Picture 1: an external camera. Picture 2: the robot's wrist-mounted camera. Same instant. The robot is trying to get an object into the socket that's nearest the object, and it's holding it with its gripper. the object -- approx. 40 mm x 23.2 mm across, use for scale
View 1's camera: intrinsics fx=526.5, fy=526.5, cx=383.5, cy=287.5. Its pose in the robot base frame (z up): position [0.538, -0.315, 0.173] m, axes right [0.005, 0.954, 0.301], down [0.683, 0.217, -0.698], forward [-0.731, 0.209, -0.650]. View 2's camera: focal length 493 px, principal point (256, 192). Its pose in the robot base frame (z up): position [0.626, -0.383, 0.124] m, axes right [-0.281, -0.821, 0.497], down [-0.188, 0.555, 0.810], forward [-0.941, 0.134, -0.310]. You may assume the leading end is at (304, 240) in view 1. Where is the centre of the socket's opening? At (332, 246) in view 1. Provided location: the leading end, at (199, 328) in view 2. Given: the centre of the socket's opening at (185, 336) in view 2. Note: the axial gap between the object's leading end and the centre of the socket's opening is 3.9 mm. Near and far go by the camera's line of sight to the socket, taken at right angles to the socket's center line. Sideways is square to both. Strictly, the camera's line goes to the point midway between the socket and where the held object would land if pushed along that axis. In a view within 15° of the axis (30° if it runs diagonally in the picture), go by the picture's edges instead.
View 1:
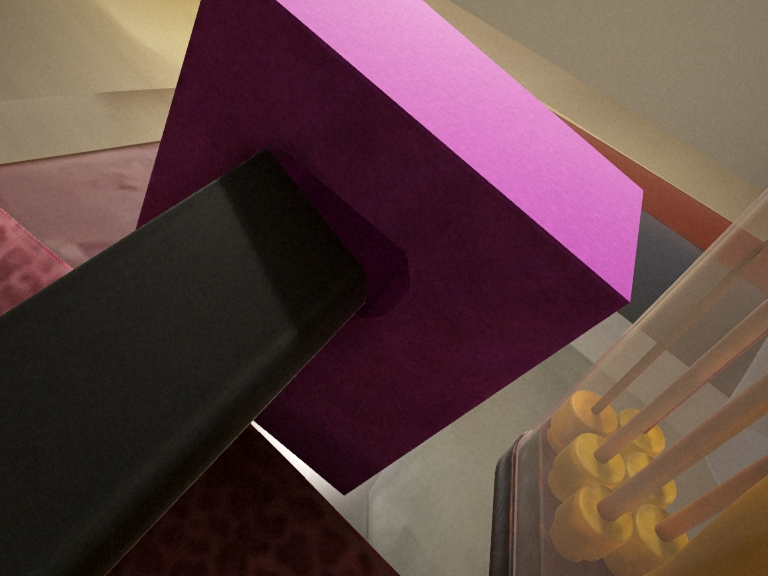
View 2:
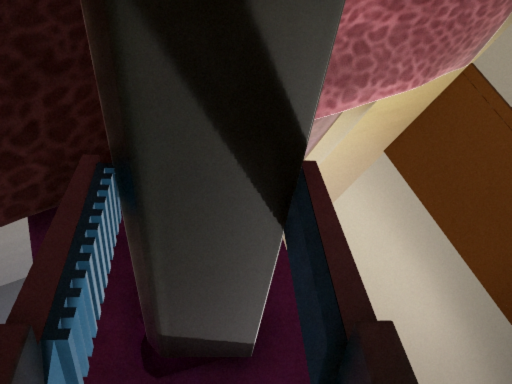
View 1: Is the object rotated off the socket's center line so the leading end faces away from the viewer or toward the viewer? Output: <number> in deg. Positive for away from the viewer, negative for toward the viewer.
-13
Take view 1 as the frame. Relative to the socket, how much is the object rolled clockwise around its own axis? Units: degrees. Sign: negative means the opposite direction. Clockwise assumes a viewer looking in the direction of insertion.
15
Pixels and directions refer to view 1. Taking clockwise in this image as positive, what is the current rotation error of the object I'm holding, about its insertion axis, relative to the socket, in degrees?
+15°
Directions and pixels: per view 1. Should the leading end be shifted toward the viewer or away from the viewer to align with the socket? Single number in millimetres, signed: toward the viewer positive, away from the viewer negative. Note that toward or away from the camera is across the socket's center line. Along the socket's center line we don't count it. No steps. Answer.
1.9
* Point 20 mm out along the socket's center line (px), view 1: (286, 290)
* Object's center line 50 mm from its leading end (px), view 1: (120, 393)
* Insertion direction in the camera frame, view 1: [0.41, -0.52, 0.75]
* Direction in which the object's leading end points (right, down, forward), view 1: [0.56, -0.59, 0.58]
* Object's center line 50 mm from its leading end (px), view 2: (201, 265)
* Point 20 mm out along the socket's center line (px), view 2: (184, 327)
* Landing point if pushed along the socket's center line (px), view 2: (199, 329)
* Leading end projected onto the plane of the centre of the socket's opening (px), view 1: (312, 232)
